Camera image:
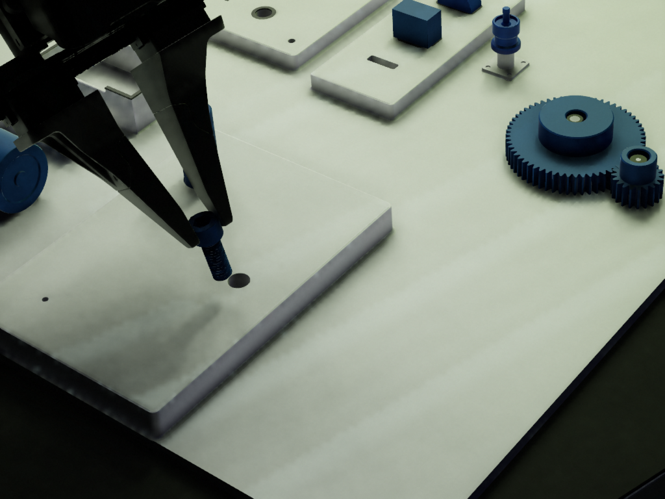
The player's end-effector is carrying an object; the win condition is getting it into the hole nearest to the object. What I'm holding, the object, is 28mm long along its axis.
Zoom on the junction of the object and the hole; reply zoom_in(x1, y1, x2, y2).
zoom_in(160, 210, 290, 340)
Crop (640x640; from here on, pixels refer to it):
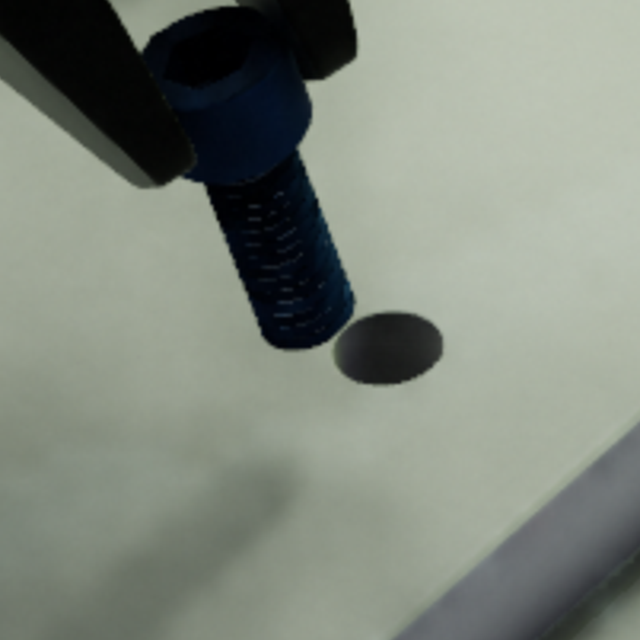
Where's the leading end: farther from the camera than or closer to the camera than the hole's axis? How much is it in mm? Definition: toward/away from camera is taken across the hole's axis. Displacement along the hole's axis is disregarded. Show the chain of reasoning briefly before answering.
Leading end at [309, 319], hole at [387, 347]
Gap along the axis ≈ 9.6 mm
Pushed straight in, it lands at [322, 408]
Its miss has a component of 51.1 px closer to the camera
Scale that way ≈ 7.98 px/mm
Offset = 51.1 / 7.98 = 6.4 mm
Answer: closer, 6.4 mm
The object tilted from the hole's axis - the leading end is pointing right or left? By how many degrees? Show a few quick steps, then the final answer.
Leading end at [309, 319]
20 mm back along its center line: [238, 135]
If it were straight, that would be at [282, 127]
The difference has a component of 44.3 px left
At about 12.64 px/mm, that's 44.3 / 12.64 = 3.5 mm
Its upper end leans asin(3.5 / 20) = 10° that way, so its leading end points right
Answer: right, 10°
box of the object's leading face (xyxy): [261, 284, 357, 353]
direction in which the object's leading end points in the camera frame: [0.24, 0.74, 0.63]
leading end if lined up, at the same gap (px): [375, 258]
